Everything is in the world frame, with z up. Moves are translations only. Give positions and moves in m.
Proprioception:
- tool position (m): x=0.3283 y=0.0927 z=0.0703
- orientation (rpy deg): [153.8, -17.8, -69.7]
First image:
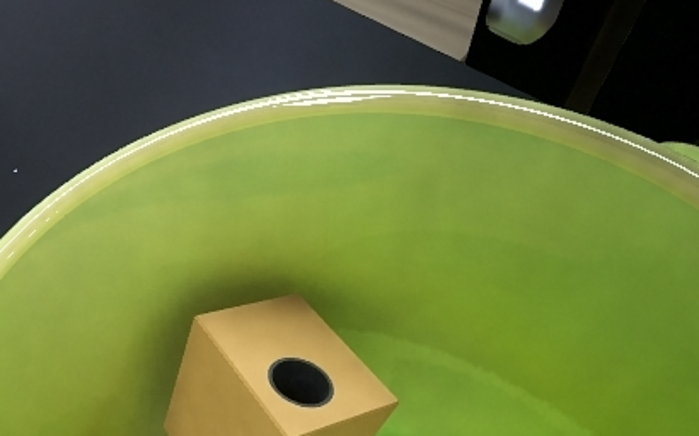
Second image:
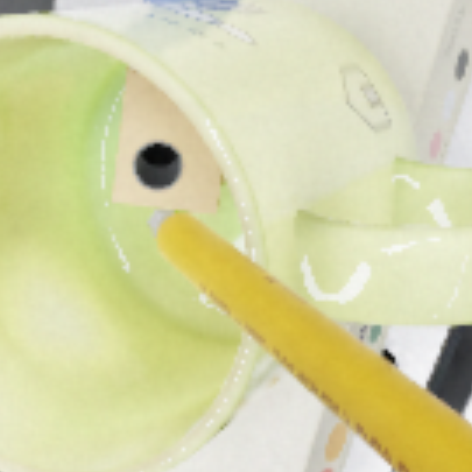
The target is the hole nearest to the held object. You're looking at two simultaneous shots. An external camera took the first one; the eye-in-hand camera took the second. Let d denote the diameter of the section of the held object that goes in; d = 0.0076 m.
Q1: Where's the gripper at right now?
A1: x=0.3283 y=0.0927 z=0.0703

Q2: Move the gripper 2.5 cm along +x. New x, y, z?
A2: x=0.3533 y=0.0927 z=0.0703
